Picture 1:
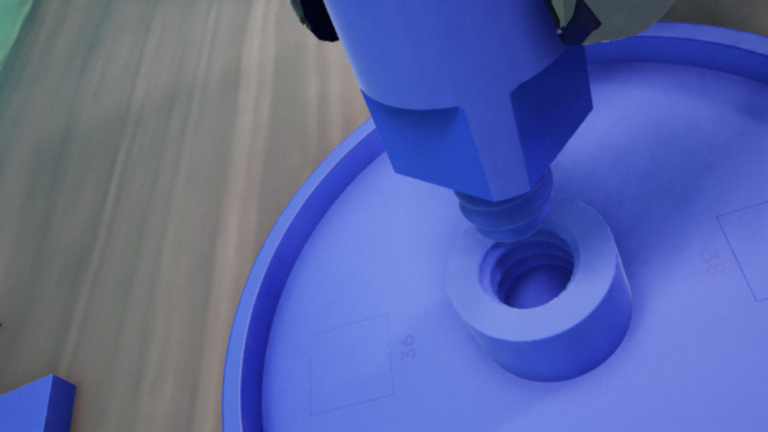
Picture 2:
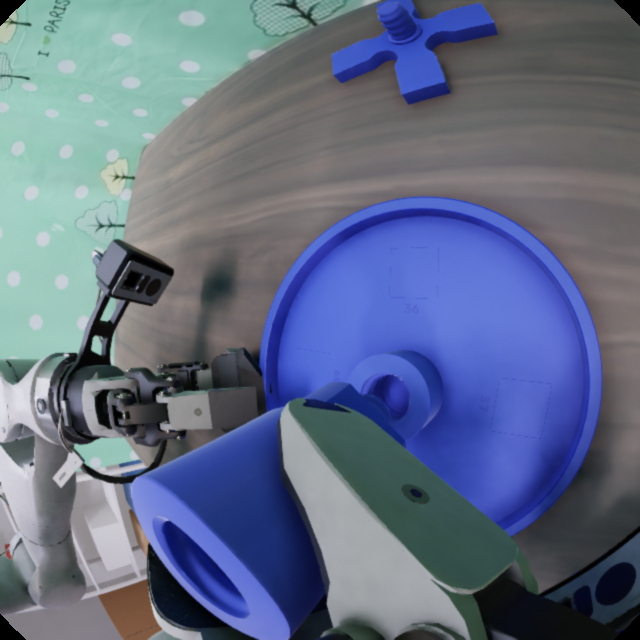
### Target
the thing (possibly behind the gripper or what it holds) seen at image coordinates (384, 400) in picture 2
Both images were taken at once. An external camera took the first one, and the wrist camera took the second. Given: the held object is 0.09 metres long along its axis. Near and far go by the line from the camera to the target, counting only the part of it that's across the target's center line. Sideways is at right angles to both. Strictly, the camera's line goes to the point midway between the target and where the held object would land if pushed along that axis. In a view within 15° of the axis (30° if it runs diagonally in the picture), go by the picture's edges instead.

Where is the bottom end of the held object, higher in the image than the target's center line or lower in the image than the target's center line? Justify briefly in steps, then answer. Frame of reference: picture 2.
Leading end at (369, 412), target at (384, 400)
Gap along the axis ≈ 17.7 mm
Pushed straight in, it lands at (387, 403)
Its miss has a component of 4.3 px down in the image
Scale that way ≈ 2.13 px/mm
Offset = 4.3 / 2.13 = 2.0 mm
Answer: Lower

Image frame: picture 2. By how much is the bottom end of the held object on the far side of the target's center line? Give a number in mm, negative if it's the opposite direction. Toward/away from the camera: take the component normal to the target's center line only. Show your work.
Picture 2: leading end at (369, 412), target at (384, 400)
Picture 1: leading end at (511, 217), target at (527, 263)
Let g be the gap along the axis, d the offset away from picture 2's camera, and s the offset downward in picture 2
s ≈ 2.0 mm
In picture 2 it looks 7.6 mm out along the axis: 0.46 g + 0.89 d - 0.01 s = 7.6
In picture 1 it looks 11.2 mm out along the axis: 0.56 g - 0.75 d + 0.35 s = 11.2
Solving: g = 17.9 mm, d = -0.7 mm
Answer: -0.7

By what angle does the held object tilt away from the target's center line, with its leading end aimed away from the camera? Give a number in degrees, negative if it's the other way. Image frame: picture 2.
2

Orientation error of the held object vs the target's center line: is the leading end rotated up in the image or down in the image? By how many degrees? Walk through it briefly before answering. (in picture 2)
Leading end at (369, 412)
50 mm back along its center line: (305, 477)
If it were straight, that would be at (285, 453)
The difference has a component of 30.0 px down in the image
At about 3.53 px/mm, that's 30.0 / 3.53 = 8.5 mm
Its back end leans asin(8.5 / 50) = 10° that way, so its leading end points up in the image
Answer: Up, 10°
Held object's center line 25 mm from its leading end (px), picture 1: (488, 136)
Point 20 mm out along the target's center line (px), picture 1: (504, 219)
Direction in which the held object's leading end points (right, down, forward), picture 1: [0.31, 0.69, 0.66]
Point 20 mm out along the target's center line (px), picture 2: (363, 410)
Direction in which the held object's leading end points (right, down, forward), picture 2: [0.49, -0.10, 0.87]
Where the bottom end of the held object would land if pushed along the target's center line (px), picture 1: (530, 256)

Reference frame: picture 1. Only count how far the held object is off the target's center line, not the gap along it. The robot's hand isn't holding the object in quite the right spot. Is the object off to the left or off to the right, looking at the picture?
It's off to the right.

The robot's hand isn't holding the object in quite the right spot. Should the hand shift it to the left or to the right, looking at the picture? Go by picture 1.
It should shift it to the left.
